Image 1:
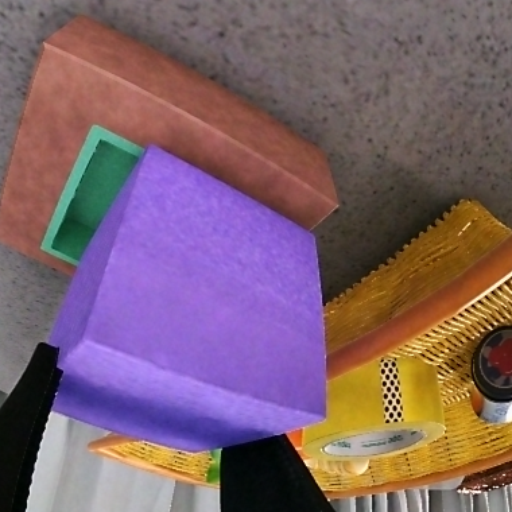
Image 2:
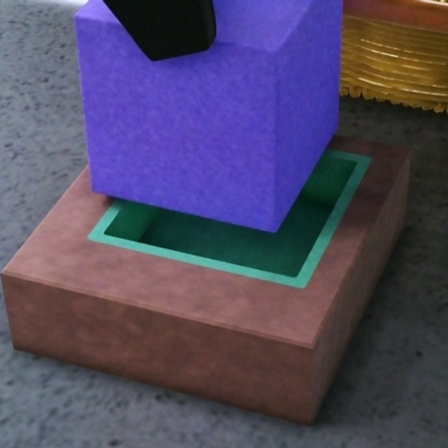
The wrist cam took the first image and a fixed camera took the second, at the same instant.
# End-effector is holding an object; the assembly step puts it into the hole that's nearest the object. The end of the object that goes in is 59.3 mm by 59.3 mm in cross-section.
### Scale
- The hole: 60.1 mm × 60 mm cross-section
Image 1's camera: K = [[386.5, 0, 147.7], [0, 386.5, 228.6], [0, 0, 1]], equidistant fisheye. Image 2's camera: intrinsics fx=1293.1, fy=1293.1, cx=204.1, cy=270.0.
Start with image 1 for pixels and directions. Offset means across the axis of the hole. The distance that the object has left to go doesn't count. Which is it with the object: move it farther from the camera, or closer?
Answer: Move it farther from the camera, 5.3 mm.

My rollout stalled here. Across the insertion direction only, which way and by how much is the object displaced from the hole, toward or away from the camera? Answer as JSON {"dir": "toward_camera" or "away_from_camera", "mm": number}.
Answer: {"dir": "toward_camera", "mm": 5.3}

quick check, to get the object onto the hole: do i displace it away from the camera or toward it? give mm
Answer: away from the camera, 5.3 mm

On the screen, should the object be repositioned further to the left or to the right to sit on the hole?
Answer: It should be repositioned further to the left.

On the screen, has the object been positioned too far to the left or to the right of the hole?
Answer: It has been positioned too far to the right.
